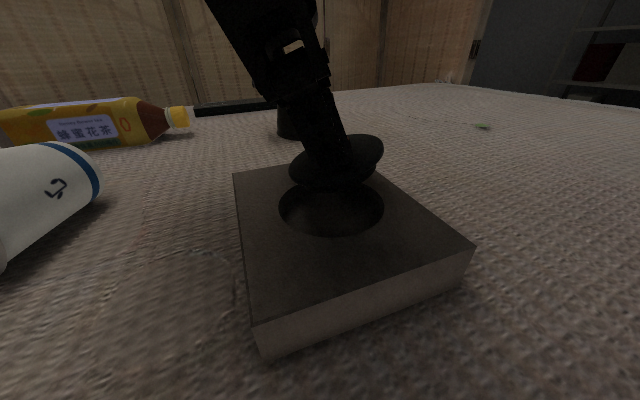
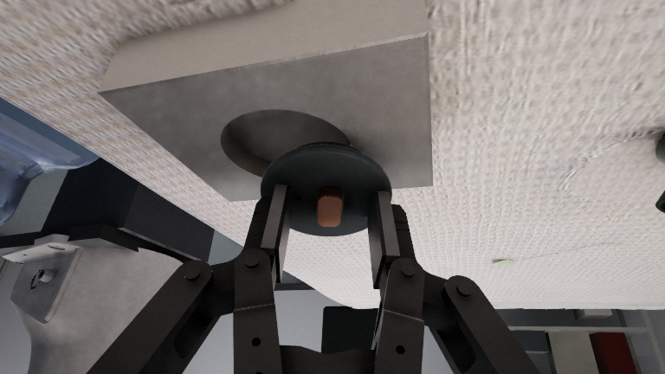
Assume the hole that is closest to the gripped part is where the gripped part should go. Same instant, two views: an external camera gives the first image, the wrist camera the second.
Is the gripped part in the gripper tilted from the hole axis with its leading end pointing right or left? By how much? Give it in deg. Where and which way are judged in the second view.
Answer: right, 1°
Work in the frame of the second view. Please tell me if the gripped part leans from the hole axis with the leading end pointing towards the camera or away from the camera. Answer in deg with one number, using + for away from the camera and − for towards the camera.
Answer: 16
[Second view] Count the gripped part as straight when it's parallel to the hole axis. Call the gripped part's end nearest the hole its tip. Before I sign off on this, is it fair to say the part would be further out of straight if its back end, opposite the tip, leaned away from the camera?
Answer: No
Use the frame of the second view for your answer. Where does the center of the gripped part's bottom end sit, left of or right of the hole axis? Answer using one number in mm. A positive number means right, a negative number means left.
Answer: 20.1
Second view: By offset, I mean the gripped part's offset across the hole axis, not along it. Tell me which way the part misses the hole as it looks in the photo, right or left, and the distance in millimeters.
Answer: Right, 20.1 millimeters
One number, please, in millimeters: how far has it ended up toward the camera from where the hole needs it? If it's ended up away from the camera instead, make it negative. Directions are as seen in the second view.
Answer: -5.6 mm
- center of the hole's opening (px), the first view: (330, 202)
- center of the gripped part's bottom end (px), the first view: (338, 171)
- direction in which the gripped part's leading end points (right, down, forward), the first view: [0.30, 0.79, 0.53]
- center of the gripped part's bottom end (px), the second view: (327, 180)
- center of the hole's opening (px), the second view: (287, 152)
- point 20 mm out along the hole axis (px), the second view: (283, 189)
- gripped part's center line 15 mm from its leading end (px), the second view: (325, 203)
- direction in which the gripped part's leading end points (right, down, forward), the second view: [0.03, -0.73, 0.68]
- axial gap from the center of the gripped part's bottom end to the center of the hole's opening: 10.1 mm
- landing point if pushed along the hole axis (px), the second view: (328, 162)
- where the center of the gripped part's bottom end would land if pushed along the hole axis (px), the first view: (338, 185)
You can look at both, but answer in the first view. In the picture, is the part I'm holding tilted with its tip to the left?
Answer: No
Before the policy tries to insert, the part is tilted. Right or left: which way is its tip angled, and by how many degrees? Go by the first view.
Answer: Right, 16 degrees
